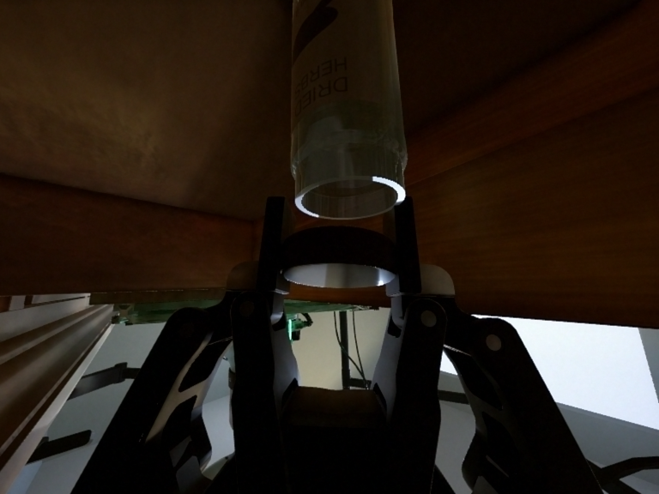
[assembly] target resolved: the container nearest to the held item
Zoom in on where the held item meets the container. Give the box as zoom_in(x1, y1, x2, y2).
zoom_in(250, 70, 460, 280)
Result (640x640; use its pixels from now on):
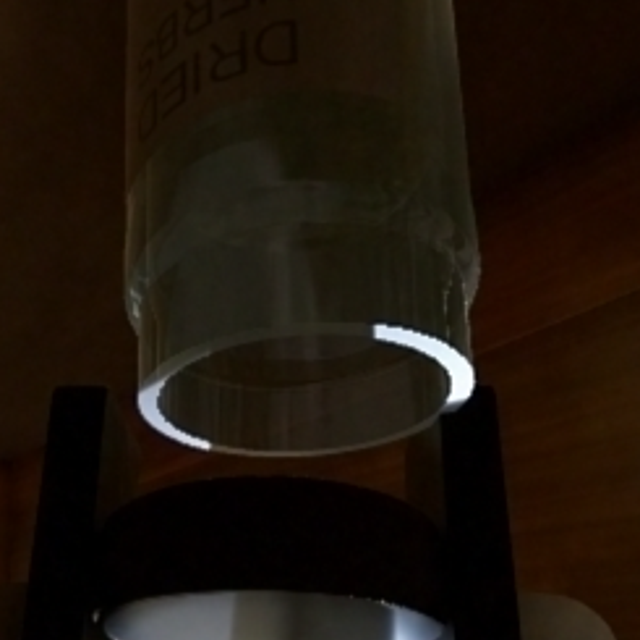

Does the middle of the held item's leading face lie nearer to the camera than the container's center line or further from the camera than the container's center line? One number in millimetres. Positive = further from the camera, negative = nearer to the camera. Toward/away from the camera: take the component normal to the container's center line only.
12.0

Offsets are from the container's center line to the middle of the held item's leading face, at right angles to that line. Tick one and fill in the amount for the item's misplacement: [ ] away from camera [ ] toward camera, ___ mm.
Away from camera, 12.0 mm

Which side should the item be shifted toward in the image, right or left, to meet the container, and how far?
Right, 5.0 mm

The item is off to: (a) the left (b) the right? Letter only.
a

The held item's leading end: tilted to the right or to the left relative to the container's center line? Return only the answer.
right

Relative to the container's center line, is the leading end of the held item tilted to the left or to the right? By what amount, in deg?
right, 3°

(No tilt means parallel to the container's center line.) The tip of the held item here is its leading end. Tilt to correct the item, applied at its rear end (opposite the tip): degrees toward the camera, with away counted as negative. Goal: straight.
-11°

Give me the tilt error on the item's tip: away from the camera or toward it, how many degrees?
Away from the camera, 11°
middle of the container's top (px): (302, 407)
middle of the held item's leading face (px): (269, 548)
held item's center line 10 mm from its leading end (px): (267, 621)
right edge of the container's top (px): (468, 398)
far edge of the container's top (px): (300, 456)
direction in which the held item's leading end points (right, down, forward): [0.03, -0.93, 0.36]
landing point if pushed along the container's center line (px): (265, 442)
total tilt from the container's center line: 11°
